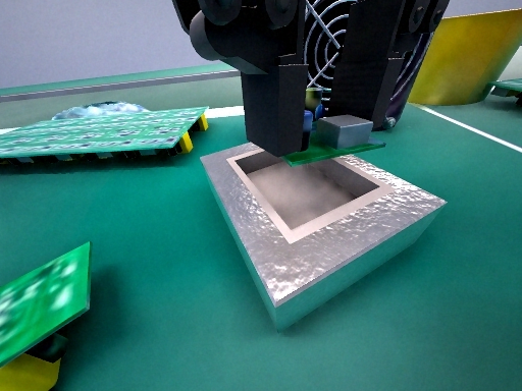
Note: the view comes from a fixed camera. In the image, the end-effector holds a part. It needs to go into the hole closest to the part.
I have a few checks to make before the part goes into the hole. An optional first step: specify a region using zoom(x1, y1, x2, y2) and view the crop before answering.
zoom(160, 10, 450, 300)
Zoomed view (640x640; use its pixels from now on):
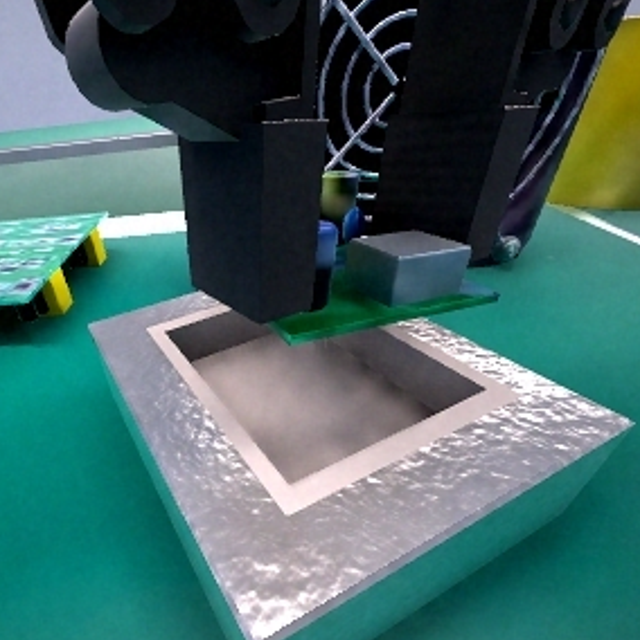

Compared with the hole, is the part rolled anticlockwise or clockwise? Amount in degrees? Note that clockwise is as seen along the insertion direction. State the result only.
clockwise, 6°

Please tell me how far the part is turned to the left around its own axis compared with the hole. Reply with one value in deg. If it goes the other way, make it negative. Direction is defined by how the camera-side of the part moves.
6

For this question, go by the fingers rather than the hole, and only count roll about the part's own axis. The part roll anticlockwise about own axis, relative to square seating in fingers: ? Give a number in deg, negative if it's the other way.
-10

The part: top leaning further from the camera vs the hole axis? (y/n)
yes

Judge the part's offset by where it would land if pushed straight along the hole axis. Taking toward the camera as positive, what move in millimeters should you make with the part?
6.4 mm

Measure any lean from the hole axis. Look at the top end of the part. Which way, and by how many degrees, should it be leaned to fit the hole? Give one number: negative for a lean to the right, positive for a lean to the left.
+3°

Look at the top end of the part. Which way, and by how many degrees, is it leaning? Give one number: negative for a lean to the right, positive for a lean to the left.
-3°

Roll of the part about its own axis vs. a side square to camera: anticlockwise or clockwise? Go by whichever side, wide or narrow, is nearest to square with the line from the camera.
anticlockwise
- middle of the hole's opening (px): (300, 355)
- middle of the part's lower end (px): (314, 273)
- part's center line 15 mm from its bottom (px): (323, 182)
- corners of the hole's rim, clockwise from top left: (164, 331), (306, 286), (487, 389), (289, 485)
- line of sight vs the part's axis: 72°
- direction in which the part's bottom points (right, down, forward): [0.03, 0.80, 0.60]
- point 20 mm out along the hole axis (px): (304, 256)
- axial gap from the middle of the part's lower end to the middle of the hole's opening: 14.3 mm
